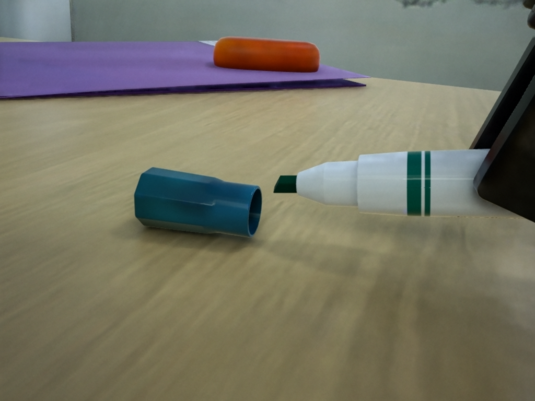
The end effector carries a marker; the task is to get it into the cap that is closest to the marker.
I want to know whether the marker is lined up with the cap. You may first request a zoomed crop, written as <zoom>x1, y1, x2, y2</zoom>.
<zoom>200, 110, 380, 290</zoom>
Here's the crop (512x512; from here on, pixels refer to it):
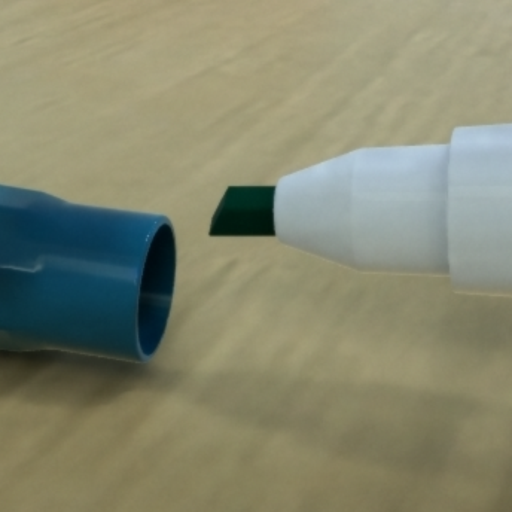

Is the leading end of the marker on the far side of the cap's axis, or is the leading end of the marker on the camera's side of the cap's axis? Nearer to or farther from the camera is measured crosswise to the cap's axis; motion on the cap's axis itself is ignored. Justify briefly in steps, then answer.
Leading end at (207, 217), cap at (156, 289)
Gap along the axis ≈ 3.3 mm
Pushed straight in, it lands at (175, 212)
Its miss has a component of 8.1 px away from the camera
Scale that way ≈ 2.48 px/mm
Offset = 8.1 / 2.48 = 3.3 mm
So: far side

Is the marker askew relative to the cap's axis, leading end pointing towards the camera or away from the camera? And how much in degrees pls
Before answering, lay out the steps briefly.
If it were straight, the marker would be seen about 77° from end-on
It's seen about 75° from end-on
Its rear end leans 77 - 75 = 2° towards the camera, so its leading end points away from the camera
So: away, 2°

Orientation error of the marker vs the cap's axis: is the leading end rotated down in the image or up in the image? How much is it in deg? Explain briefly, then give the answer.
Leading end at (207, 217)
20 mm back along its center line: (409, 216)
If it were straight, that would be at (408, 243)
The difference has a component of 26.6 px up in the image
At about 10.41 px/mm, that's 26.6 / 10.41 = 2.6 mm
Its rear end leans asin(2.6 / 20) = 7° that way, so its leading end points down in the image
So: down, 7°
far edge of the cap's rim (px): (172, 290)
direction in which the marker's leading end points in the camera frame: [-0.96, 0.00, 0.26]
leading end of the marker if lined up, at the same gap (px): (189, 294)
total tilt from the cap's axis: 8°
